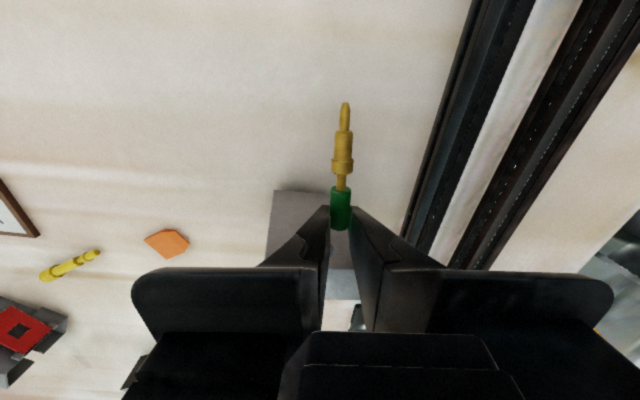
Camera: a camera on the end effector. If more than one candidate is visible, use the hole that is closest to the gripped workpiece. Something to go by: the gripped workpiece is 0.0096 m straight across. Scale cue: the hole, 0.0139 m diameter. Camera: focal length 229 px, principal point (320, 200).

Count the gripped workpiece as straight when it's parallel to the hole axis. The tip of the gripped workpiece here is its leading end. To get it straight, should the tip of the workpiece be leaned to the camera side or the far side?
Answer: Lean it 5° to the far side.
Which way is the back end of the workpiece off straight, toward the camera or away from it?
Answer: Away from the camera, by 5°.
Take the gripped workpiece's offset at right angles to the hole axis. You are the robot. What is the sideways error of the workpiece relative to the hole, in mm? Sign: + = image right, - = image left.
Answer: +5 mm
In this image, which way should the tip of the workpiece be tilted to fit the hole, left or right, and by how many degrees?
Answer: Left, 10 degrees
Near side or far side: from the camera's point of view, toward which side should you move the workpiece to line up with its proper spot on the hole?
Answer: Far side
